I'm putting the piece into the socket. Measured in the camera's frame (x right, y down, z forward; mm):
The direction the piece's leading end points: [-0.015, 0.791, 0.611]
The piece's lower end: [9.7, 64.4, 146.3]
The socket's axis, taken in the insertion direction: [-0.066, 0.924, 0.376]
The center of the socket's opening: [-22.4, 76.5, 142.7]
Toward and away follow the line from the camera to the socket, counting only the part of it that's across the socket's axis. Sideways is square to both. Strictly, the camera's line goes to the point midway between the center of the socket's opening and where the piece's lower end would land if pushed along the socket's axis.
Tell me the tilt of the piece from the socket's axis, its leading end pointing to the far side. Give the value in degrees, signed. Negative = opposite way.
16

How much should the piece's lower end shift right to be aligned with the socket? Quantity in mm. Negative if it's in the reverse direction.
-31

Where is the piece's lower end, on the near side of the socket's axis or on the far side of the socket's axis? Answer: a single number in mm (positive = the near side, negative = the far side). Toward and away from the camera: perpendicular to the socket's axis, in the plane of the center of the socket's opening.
-8

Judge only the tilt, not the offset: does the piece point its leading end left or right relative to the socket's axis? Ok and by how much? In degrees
3° right
